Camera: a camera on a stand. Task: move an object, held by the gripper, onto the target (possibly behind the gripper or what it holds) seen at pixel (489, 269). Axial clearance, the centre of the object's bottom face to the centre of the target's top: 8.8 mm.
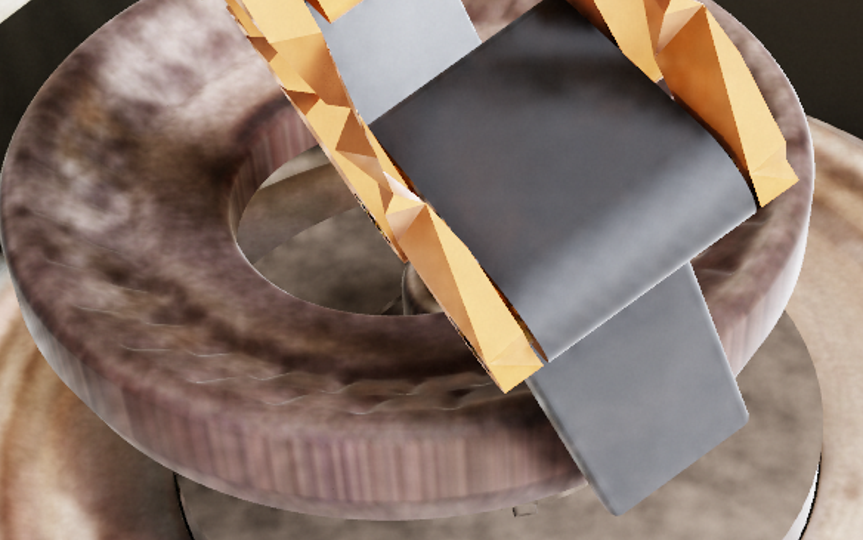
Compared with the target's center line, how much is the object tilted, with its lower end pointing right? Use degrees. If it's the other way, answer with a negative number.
0.4
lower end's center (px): [408, 229]
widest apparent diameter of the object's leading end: 747 px
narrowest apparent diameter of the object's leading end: 500 px
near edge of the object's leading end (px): [413, 523]
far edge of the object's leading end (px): [404, 19]
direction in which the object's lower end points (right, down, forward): [0.06, 0.74, 0.67]
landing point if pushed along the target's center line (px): [411, 270]
